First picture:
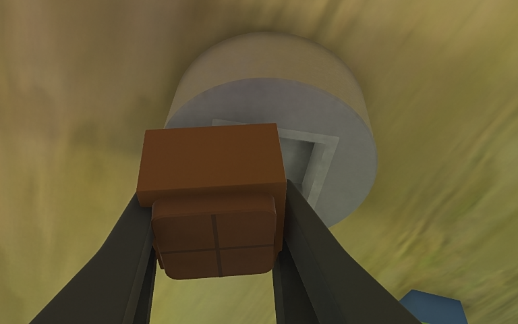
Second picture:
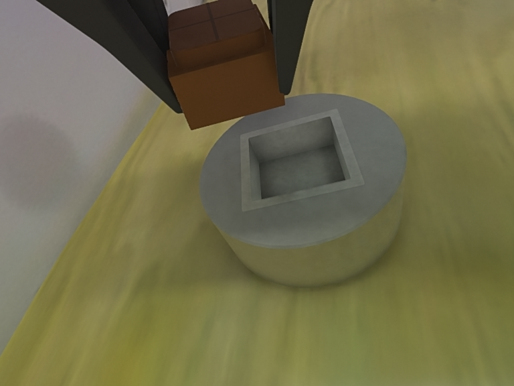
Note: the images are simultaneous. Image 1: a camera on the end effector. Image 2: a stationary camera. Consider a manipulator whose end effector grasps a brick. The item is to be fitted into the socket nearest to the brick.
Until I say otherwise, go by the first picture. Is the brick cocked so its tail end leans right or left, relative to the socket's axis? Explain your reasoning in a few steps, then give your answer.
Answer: Leading end at (216, 171)
20 mm back along its center line: (217, 233)
If it were straight, that would be at (206, 229)
The difference has a component of 11.0 px right
At about 4.28 px/mm, that's 11.0 / 4.28 = 2.6 mm
Its tail end leans asin(2.6 / 20) = 7° that way, so its leading end points left
Answer: Right

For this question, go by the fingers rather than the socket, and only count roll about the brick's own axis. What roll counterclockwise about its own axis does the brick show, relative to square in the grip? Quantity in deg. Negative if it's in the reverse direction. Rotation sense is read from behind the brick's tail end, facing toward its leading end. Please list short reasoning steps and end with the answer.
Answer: Across its leading end, its midline runs from (156, 174) to (275, 167)
Square in the fingers, that would run from (155, 168) to (274, 173)
So it's rolled about 9° counterclockwise
Answer: 9

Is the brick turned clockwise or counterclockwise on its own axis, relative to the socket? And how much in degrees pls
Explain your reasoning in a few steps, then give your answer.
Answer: Across its leading end, its midline runs from (156, 174) to (275, 167)
Matched to the socket, that would run from (155, 168) to (274, 173)
So it's rolled about 9° counterclockwise
Answer: 9° counterclockwise

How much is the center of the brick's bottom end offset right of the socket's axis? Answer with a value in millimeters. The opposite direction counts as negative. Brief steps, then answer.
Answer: Leading end at (216, 171), socket at (266, 174)
Gap along the axis ≈ 21.0 mm
Pushed straight in, it lands at (223, 123)
Its miss has a component of 47.0 px left
Scale that way ≈ 3.13 px/mm
Offset = 47.0 / 3.13 = 15.0 mm
Answer: -15.0

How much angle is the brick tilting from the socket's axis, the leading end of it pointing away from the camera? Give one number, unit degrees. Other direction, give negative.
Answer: -3

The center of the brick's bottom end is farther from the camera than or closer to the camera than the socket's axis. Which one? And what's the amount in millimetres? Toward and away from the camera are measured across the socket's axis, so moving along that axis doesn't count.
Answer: 19.2 mm closer
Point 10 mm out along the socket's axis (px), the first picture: (265, 195)
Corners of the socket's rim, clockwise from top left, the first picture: (222, 128), (326, 143), (303, 212), (214, 200)
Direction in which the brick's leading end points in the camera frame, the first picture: [-0.08, -0.72, 0.69]
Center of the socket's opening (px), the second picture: (293, 155)
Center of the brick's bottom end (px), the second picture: (230, 90)
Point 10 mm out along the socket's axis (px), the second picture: (287, 134)
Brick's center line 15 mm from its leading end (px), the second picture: (219, 49)
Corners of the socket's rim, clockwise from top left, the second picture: (248, 138), (330, 116), (351, 178), (251, 201)
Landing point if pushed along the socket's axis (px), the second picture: (248, 134)
